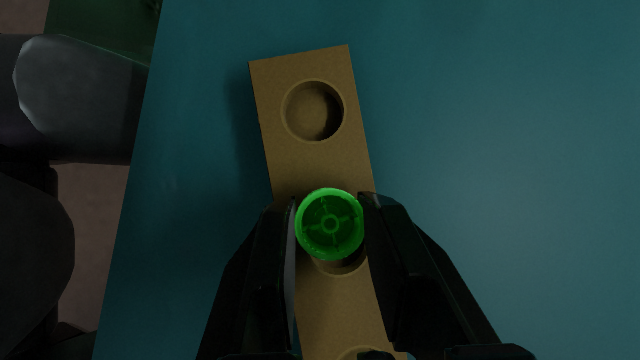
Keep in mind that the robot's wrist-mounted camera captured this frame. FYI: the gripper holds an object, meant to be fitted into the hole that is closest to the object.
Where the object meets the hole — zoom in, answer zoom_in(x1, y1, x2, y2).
zoom_in(230, 120, 430, 320)
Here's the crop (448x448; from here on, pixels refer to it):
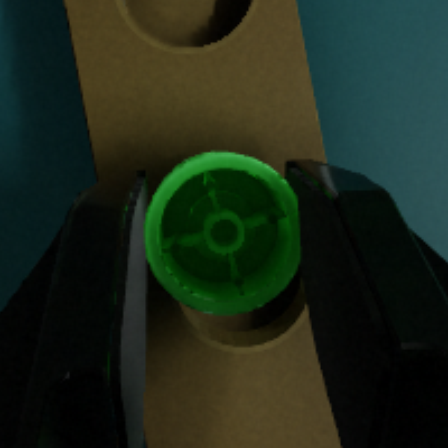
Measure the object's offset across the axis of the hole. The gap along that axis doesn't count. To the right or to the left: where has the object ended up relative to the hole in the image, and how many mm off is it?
To the left, 4.9 mm
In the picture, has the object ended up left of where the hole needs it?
Yes
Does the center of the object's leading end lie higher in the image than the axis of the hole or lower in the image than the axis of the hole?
Higher
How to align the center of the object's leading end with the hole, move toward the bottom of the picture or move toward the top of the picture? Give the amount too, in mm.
Down, 11.9 mm
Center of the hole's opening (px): (243, 277)
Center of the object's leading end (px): (219, 221)
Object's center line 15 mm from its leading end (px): (224, 233)
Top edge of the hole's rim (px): (243, 209)
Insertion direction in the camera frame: [-0.02, 0.02, 1.00]
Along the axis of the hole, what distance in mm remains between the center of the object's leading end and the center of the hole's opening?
Unclear when looking along the axis: about 0 to 10 mm. A look from the side would help.
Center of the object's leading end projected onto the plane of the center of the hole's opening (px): (218, 217)
